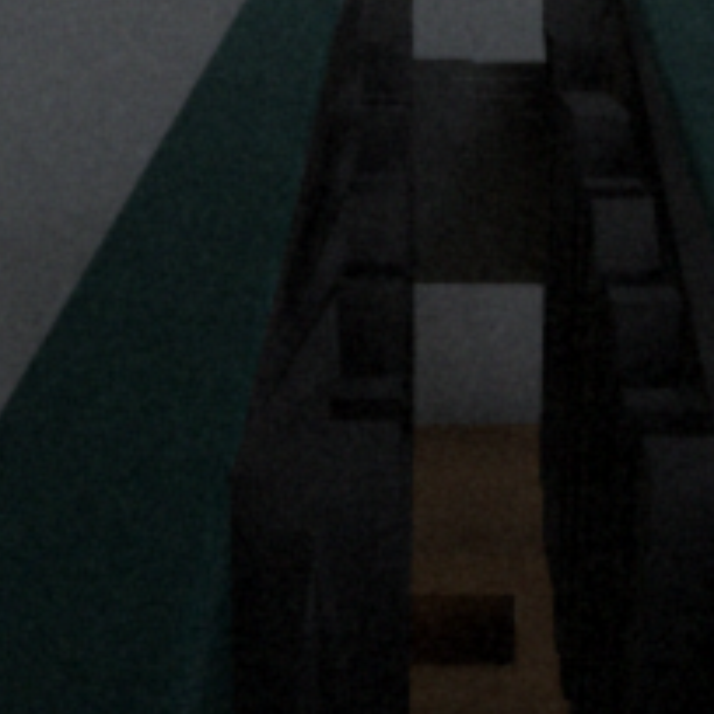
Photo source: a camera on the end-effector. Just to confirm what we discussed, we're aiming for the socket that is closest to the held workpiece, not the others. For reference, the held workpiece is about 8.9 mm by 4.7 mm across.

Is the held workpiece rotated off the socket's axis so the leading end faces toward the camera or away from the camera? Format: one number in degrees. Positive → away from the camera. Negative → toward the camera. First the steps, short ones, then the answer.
If it were straight, the held workpiece would be seen about 47° from end-on
It's seen about 60° from end-on
Its tail end leans 60 - 47 = 13° away from the camera, so its leading end points toward the camera
Answer: -13

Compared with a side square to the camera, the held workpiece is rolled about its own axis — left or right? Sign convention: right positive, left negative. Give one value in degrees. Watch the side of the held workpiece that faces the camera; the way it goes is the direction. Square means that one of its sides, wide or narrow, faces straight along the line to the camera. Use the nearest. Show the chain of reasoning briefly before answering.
Across its leading end, its midline runs from [393, 262] to [548, 264]
Square to the camera, that would run from [393, 261] to [548, 264]
So it's rolled about 1° right
Answer: 1

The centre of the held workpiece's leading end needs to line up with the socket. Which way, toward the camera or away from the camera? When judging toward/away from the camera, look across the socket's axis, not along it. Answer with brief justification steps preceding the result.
Leading end at [471, 263], socket at [445, 628]
Gap along the axis ≈ 32.7 mm
Pushed straight in, it lands at [479, 602]
Its miss has a component of 25.6 px away from the camera
Scale that way ≈ 12.36 px/mm
Offset = 25.6 / 12.36 = 2.1 mm
Answer: toward

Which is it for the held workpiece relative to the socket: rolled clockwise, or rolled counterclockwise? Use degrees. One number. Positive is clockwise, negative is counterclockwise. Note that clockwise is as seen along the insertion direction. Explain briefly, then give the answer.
Across its leading end, its midline runs from [393, 262] to [548, 264]
Matched to the socket, that would run from [393, 262] to [548, 263]
So it's rolled about 1° clockwise
Answer: 1

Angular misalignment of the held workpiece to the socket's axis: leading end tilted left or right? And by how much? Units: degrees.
2° left

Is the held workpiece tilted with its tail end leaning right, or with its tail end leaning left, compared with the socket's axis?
right
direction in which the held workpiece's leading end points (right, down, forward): [0.02, 0.91, 0.42]
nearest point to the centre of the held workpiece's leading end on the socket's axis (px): [429, 289]
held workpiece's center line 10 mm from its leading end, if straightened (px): [467, 126]
